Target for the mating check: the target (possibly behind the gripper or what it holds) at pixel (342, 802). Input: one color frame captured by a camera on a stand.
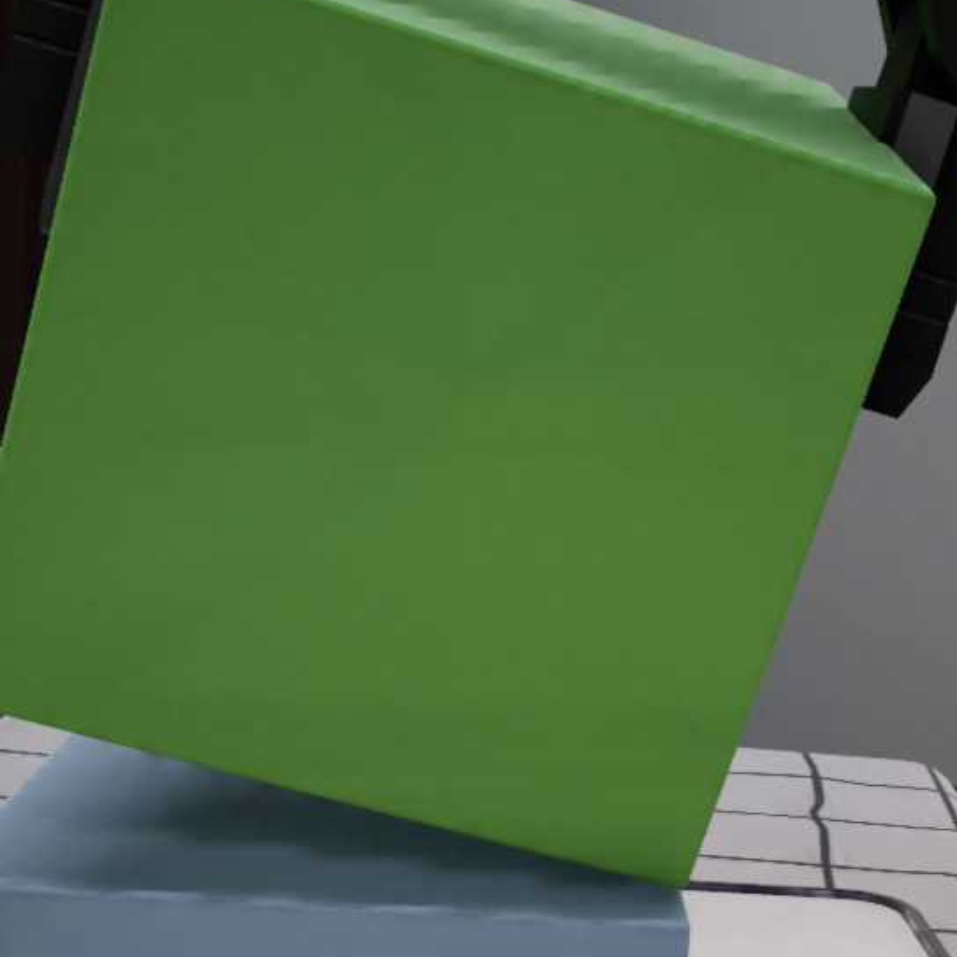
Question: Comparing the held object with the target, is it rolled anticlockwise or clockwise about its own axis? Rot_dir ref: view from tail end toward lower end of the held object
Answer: Anticlockwise
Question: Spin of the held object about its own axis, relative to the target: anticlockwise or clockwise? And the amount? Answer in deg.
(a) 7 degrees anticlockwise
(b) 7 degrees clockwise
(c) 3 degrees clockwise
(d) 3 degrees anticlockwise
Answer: d
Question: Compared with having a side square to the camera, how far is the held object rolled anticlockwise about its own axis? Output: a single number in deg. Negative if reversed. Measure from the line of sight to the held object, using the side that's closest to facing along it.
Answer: +2
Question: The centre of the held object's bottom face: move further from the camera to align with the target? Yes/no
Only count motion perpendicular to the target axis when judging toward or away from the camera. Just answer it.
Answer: No
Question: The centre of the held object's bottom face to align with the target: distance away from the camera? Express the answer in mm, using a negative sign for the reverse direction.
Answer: -4
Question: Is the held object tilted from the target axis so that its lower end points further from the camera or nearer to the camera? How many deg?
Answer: 14 degrees further
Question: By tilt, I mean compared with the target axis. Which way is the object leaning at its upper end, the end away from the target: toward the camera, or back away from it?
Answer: Toward the camera
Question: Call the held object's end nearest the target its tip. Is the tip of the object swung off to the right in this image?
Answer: No.
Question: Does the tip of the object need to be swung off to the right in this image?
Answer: Yes.
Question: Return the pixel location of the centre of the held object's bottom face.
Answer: [353, 659]
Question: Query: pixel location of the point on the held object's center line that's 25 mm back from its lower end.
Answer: [415, 449]
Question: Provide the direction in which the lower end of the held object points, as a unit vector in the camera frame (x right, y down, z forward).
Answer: [-0.31, 0.90, 0.31]
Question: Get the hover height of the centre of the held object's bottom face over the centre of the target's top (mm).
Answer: 15
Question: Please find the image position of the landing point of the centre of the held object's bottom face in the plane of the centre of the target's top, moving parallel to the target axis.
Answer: [344, 794]
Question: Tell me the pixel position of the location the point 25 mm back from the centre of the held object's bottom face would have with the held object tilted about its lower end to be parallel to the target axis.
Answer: [367, 430]
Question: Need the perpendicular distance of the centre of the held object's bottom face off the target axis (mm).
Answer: 4
